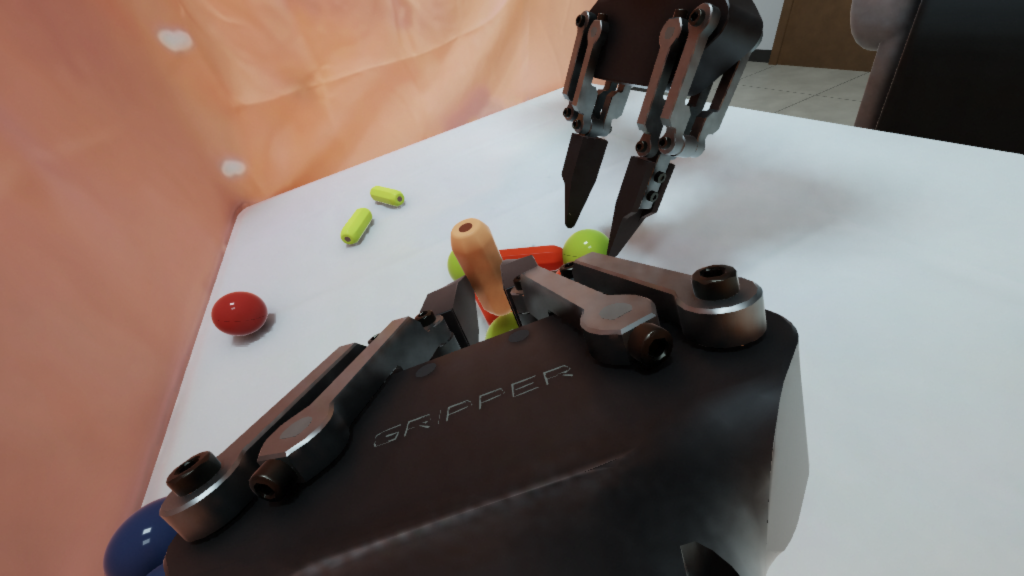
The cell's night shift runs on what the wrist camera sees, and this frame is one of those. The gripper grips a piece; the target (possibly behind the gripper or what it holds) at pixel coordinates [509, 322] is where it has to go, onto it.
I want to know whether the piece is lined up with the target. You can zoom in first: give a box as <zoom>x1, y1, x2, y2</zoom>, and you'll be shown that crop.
<zoom>390, 180, 590, 380</zoom>
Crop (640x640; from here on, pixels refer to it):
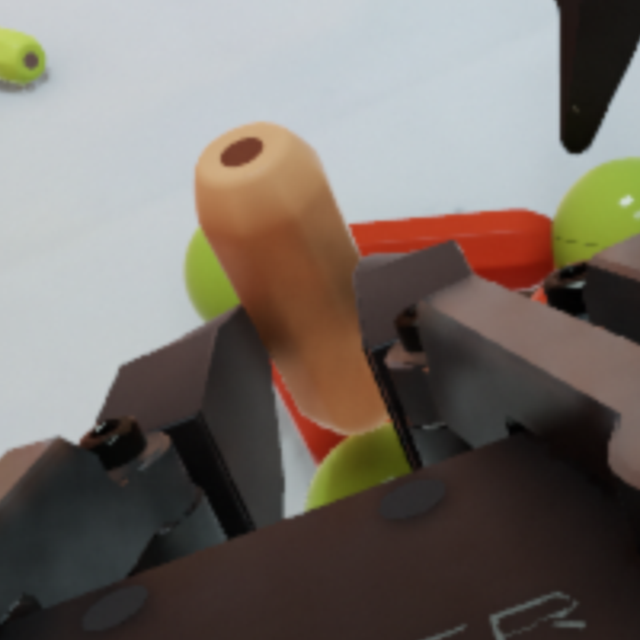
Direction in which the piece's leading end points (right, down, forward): [0.29, 0.67, 0.68]
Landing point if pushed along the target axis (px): [375, 445]
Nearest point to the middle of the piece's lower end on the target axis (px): [369, 414]
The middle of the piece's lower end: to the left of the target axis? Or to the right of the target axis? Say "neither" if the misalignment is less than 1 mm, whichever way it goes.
neither
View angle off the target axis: 43°
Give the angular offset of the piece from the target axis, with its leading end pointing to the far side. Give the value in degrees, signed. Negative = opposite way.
1
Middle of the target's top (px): [382, 455]
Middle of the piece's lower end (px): [362, 404]
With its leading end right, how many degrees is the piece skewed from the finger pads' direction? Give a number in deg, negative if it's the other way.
0
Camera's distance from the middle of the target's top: 18.0 cm
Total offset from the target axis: 3 mm
